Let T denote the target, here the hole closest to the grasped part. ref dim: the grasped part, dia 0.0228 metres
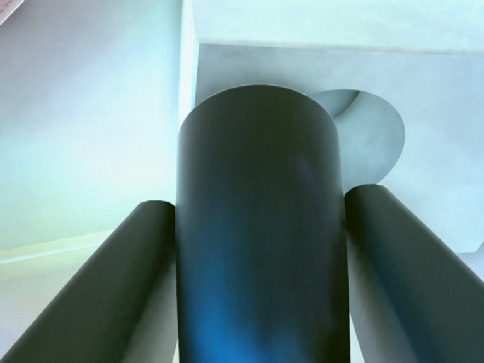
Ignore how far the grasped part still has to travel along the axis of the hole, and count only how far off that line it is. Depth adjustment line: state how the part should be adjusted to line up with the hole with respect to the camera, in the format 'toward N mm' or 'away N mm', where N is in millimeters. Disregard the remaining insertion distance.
away 13.3 mm
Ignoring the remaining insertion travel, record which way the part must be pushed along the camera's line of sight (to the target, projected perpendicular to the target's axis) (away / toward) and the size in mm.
Away, 13.3 mm
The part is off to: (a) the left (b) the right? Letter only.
a
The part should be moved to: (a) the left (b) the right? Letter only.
b
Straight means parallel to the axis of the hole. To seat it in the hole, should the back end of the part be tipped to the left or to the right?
right
